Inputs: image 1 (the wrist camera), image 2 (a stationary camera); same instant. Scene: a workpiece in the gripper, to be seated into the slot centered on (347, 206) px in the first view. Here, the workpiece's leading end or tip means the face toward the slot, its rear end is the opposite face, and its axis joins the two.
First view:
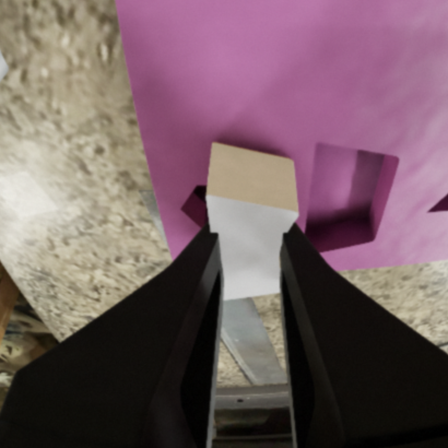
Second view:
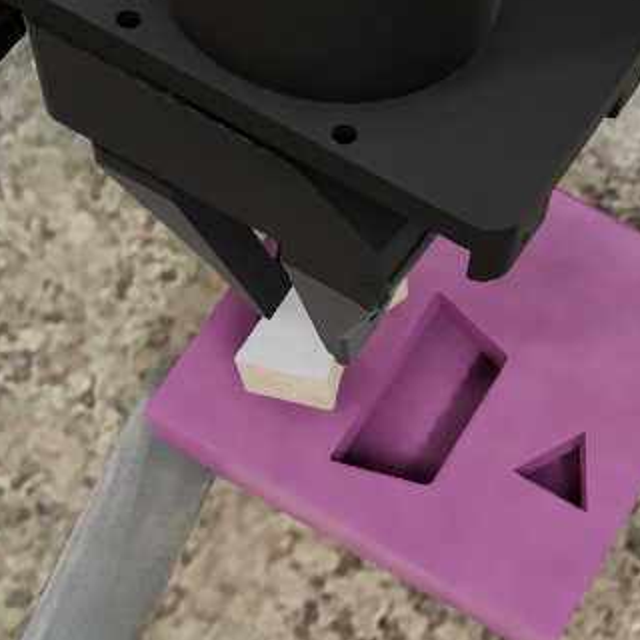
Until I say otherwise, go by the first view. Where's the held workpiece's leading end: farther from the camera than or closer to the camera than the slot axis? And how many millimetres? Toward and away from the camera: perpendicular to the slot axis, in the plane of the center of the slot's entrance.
6.8 mm closer
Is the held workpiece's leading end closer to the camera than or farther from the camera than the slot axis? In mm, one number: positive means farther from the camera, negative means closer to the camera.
-6.8
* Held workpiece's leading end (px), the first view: (254, 205)
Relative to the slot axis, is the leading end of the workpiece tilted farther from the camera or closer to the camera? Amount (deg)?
1° farther
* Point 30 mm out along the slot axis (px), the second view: (427, 345)
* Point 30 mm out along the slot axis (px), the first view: (366, 293)
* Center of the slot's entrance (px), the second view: (427, 396)
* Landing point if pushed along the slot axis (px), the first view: (254, 203)
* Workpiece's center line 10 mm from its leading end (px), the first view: (254, 233)
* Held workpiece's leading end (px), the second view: (334, 331)
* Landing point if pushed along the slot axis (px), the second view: (334, 333)
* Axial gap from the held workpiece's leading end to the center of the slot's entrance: 1.0 mm
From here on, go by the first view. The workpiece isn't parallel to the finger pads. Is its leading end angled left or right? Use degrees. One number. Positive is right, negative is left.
0
